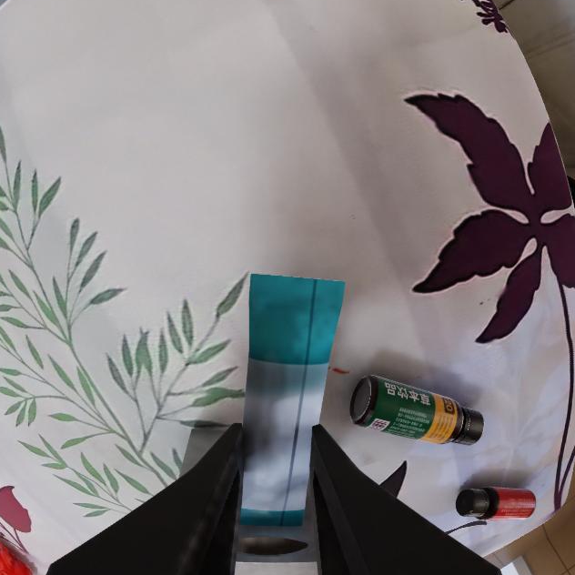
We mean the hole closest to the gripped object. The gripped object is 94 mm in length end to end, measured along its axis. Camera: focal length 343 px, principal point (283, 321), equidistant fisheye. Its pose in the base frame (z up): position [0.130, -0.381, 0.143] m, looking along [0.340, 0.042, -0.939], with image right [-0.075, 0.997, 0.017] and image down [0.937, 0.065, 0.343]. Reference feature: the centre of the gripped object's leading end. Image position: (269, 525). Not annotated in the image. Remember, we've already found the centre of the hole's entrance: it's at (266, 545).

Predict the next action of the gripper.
Swing the gripped object's back end 4 degrees nearer to the camera, pivoting on its leading end. Move the gripped object 9.5 mm nearer to the camera. Then guide it straight in.
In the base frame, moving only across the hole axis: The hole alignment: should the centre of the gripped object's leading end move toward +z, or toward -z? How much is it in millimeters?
9.5 mm +z
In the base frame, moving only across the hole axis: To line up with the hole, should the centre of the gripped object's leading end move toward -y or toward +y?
-y
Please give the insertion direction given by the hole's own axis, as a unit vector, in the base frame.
[1.00, 0.00, 0.00]
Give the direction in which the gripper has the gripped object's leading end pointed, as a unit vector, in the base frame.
[1.00, -0.03, 0.07]
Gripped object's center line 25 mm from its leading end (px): (274, 479)
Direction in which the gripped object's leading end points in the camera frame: [-0.10, 0.96, 0.27]
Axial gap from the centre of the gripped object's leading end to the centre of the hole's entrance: 0.8 mm
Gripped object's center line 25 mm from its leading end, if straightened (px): (272, 483)
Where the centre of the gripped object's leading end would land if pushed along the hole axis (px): (268, 526)
